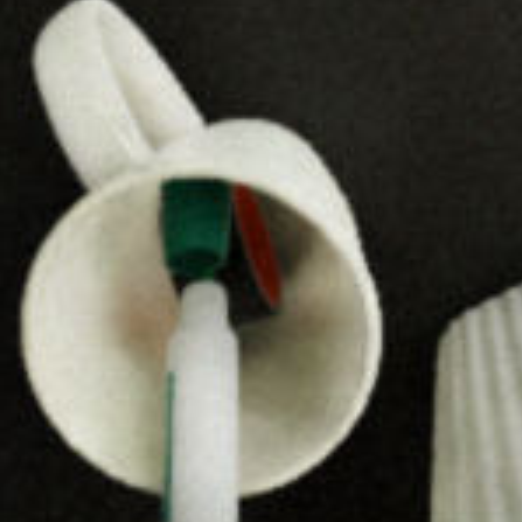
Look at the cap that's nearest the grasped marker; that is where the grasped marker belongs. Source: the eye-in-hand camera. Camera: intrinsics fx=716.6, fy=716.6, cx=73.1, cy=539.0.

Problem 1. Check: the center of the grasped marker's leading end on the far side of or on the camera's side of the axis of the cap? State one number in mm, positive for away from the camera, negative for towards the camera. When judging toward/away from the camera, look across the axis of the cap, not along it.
-1.8
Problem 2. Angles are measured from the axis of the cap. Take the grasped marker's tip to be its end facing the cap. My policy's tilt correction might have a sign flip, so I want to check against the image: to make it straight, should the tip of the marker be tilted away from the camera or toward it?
The tip should be tilted toward the camera.
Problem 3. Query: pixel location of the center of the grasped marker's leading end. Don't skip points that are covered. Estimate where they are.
(204, 268)
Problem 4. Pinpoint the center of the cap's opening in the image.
(195, 261)
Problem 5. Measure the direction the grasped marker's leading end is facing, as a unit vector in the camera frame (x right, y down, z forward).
[0.06, -0.97, 0.22]
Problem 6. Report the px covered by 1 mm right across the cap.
3.8
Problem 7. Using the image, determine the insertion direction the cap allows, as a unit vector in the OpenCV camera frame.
[0.05, -0.99, 0.12]
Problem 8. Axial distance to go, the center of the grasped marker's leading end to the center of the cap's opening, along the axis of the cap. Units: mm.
3.0 mm
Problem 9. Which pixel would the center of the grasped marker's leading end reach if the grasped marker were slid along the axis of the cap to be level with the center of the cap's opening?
(204, 257)
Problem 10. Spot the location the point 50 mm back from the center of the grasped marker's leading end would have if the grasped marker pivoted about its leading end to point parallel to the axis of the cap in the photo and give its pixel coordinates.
(197, 454)
